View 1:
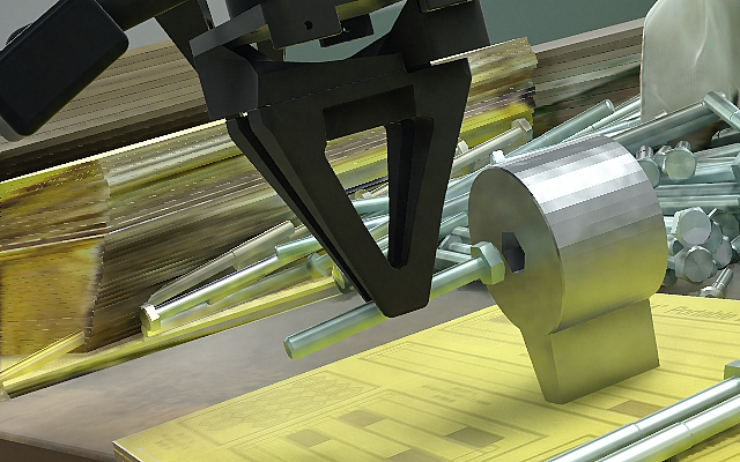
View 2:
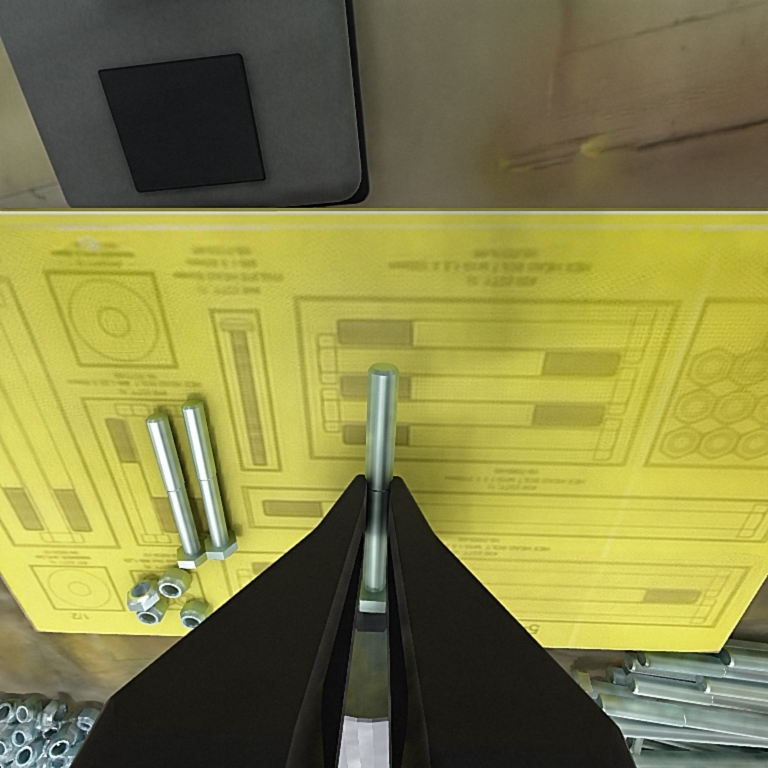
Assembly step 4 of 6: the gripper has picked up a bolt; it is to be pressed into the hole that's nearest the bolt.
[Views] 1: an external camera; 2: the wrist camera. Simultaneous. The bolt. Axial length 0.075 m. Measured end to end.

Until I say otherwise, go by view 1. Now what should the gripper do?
Tilt the bolt's back end 4° toward the top of the picture and 4° to the near side, pivoting on its leading end. Shift the bolt 0.6 mm to the near side. Then guide it straight in.
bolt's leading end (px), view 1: (495, 259)
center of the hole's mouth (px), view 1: (513, 252)
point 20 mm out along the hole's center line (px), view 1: (460, 270)
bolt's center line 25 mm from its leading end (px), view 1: (428, 288)
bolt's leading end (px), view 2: (373, 595)
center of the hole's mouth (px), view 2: (372, 609)
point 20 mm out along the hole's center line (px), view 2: (370, 566)
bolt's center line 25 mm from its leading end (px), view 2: (376, 531)
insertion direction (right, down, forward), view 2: [0.01, 0.90, 0.44]
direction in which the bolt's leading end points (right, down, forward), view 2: [-0.04, 0.93, 0.37]
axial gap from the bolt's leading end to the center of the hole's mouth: 6.6 mm
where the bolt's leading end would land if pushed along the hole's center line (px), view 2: (374, 608)
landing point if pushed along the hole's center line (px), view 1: (512, 253)

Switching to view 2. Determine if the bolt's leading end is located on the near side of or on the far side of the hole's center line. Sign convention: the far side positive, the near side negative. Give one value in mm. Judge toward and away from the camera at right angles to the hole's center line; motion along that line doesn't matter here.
0.2

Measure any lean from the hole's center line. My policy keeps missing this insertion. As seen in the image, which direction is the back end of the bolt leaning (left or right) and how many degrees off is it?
Right, 3 degrees

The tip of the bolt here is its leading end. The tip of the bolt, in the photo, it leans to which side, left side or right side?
left
